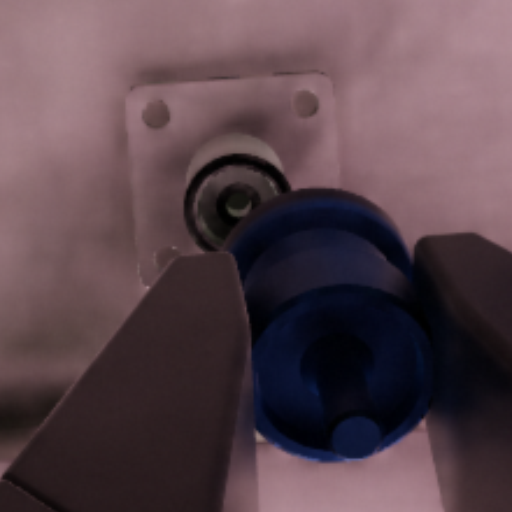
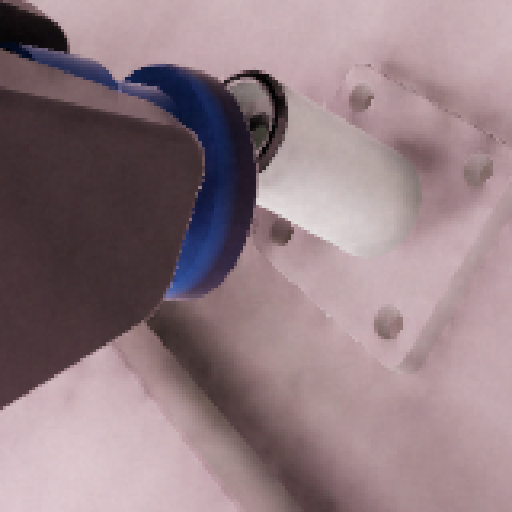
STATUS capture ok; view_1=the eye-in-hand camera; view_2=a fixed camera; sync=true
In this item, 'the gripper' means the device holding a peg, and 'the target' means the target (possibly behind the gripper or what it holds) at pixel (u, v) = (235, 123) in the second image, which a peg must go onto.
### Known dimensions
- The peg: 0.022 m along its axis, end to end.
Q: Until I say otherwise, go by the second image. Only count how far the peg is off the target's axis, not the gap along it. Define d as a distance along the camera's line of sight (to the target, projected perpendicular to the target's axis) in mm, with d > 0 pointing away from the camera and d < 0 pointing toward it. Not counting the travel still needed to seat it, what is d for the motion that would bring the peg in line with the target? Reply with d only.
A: 4.3
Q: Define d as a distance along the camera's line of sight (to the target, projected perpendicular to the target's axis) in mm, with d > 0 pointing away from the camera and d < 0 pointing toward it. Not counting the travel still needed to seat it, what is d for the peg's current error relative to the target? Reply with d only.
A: -4.3
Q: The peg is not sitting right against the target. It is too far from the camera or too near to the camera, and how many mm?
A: Too near to the camera, by 4.3 mm.
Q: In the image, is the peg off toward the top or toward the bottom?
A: Bottom
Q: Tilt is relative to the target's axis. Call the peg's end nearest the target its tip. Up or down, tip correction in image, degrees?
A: Down 15°
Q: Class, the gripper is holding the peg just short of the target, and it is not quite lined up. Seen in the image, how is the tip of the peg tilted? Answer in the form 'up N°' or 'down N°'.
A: up 15°
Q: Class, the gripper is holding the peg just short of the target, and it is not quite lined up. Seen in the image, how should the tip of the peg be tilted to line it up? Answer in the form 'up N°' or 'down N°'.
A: down 15°
